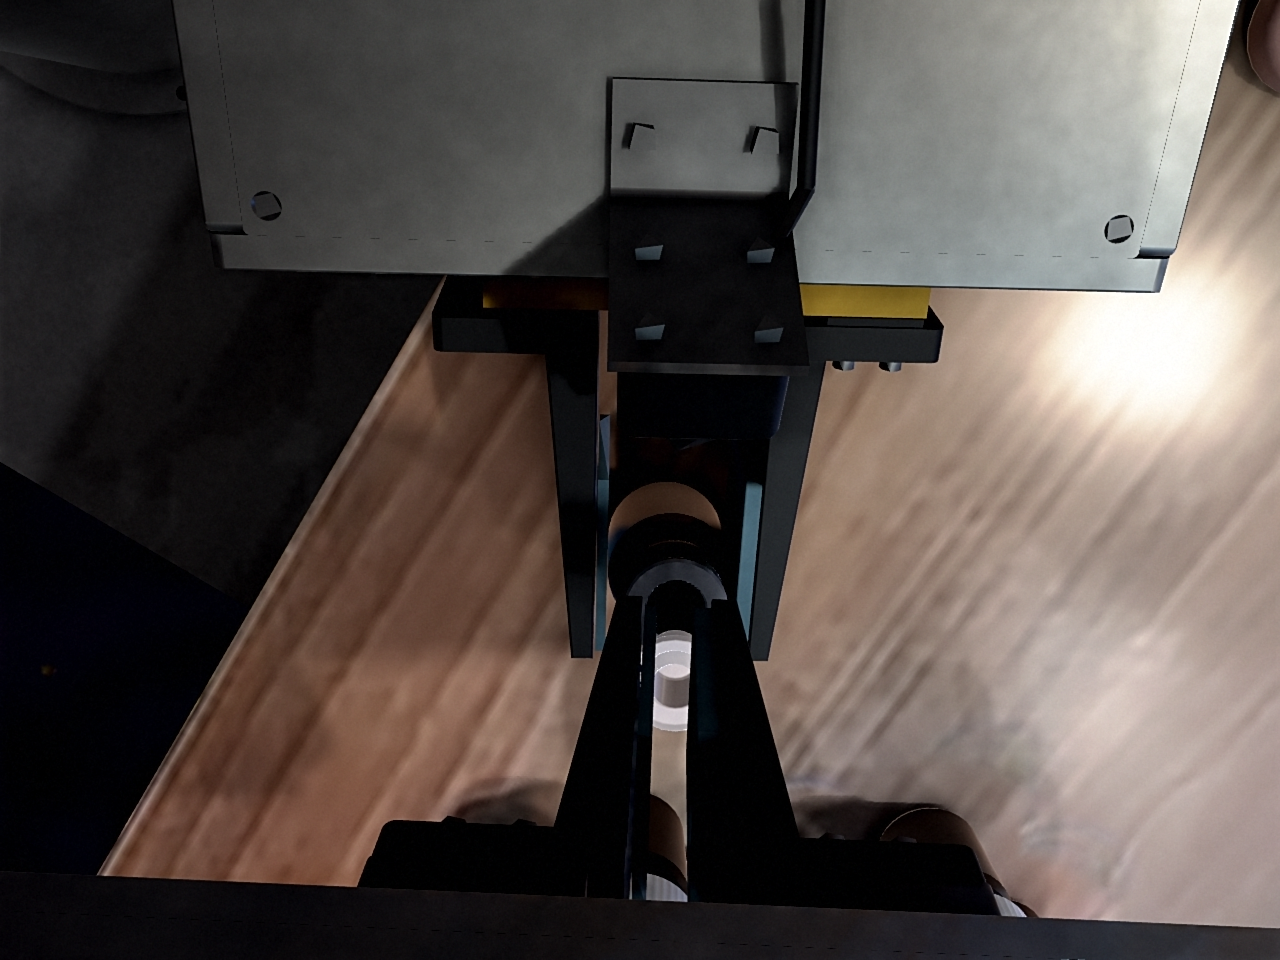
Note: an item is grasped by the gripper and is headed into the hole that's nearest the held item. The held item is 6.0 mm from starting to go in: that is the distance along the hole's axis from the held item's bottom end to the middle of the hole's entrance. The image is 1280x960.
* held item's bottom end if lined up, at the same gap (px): [677, 622]
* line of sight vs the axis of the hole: 22°
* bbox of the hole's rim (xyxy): [646, 581, 705, 637]
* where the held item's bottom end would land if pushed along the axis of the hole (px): [673, 642]
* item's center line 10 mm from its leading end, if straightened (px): [678, 679]
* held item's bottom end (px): [675, 655]
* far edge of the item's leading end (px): [678, 680]
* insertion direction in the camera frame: [-0.02, -0.26, 0.97]
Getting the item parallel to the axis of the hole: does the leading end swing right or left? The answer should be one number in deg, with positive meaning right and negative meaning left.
-3
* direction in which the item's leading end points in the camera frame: [0.03, -0.28, 0.96]
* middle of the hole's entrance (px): [676, 609]
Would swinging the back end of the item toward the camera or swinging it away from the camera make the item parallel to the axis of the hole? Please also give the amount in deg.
toward, 1°
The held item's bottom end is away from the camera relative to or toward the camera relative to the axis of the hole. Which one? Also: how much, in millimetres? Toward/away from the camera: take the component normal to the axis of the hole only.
away, 6 mm
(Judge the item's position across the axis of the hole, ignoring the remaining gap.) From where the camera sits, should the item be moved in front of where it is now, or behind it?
in front
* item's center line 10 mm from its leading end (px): [675, 680]
